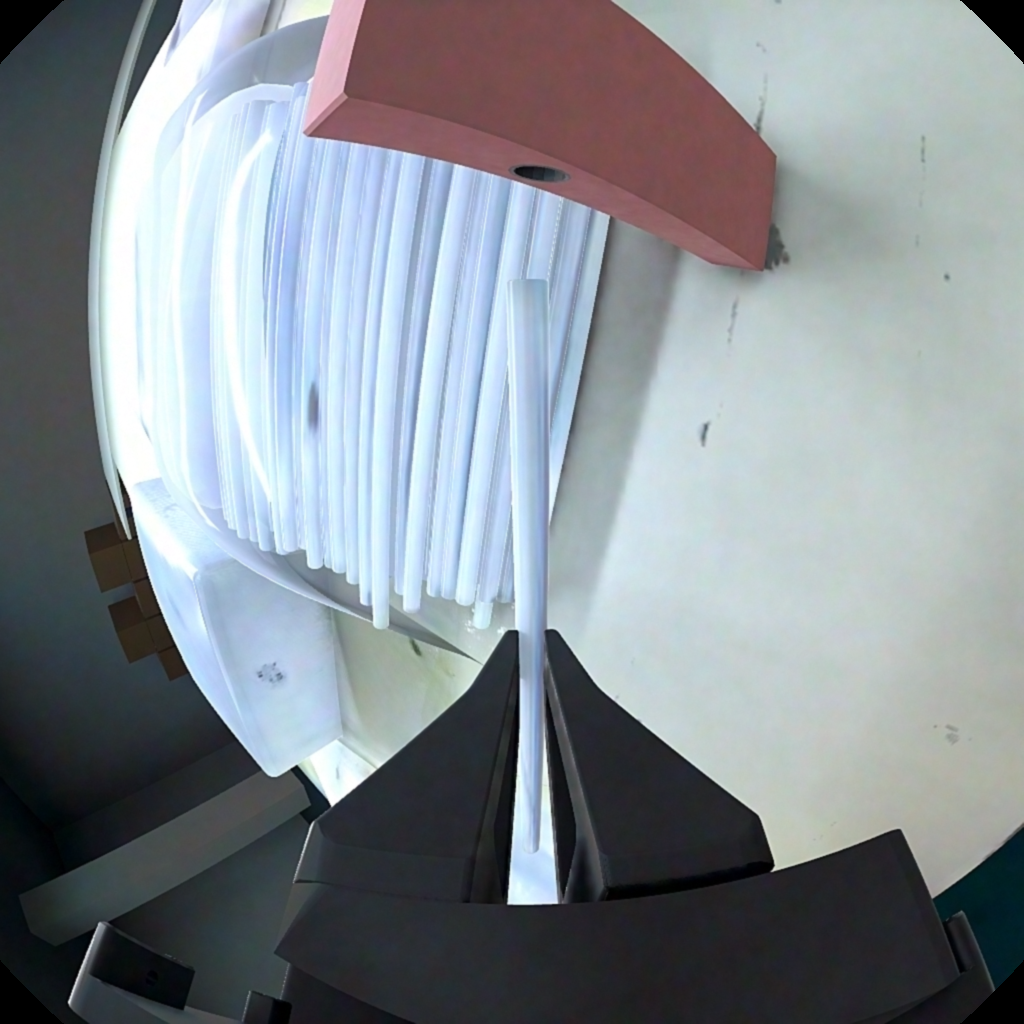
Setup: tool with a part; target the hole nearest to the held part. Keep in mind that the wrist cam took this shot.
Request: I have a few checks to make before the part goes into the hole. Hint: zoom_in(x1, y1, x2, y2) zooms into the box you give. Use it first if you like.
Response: zoom_in(370, 150, 660, 440)
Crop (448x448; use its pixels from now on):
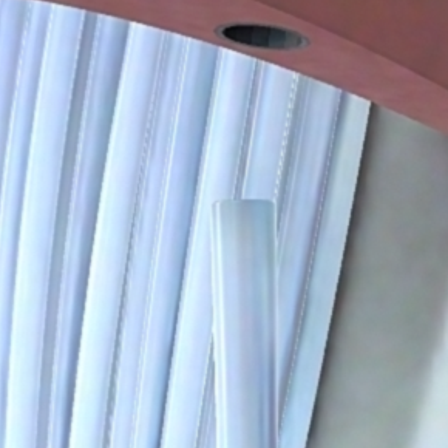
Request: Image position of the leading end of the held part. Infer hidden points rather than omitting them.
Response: [243, 200]
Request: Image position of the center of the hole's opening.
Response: [261, 36]
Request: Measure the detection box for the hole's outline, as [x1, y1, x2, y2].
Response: [222, 24, 301, 48]
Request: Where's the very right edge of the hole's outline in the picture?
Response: [302, 42]
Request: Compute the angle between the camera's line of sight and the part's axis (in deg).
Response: 87.2 degrees
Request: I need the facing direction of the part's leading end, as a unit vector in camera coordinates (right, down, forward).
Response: [-0.03, -0.90, -0.43]
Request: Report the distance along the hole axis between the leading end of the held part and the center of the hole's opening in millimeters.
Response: 19.6 mm
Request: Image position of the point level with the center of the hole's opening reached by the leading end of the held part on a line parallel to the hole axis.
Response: [263, 47]
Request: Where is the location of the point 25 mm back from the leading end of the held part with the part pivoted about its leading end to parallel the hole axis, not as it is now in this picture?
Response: [217, 400]
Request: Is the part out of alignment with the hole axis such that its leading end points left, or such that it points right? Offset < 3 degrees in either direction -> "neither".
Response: Left
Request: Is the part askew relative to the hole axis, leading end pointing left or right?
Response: Left
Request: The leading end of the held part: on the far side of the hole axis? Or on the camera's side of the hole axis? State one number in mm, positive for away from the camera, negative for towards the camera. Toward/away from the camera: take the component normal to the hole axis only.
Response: 4.4
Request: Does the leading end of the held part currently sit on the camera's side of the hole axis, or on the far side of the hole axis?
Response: Far side
